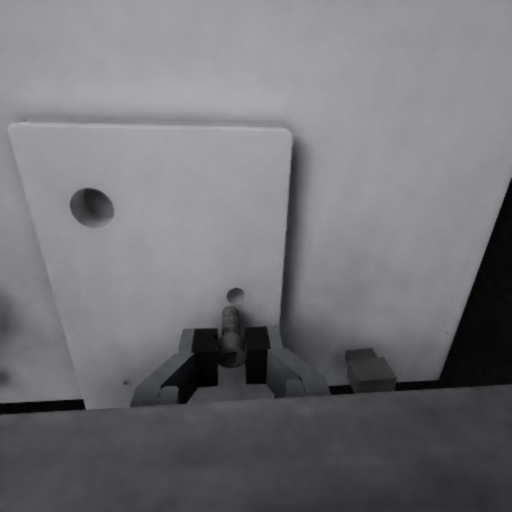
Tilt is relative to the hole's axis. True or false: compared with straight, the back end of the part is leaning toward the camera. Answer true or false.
false
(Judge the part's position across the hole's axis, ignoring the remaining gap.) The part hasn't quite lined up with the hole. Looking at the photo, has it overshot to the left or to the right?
It has overshot to the left.
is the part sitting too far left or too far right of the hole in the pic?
too far left
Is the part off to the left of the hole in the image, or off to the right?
It's off to the left.
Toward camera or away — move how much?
7.6 mm toward the camera.
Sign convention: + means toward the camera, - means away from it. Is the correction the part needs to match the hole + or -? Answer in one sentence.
The correction is +.
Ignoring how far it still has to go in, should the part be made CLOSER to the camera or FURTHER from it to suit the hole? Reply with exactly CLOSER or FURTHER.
CLOSER
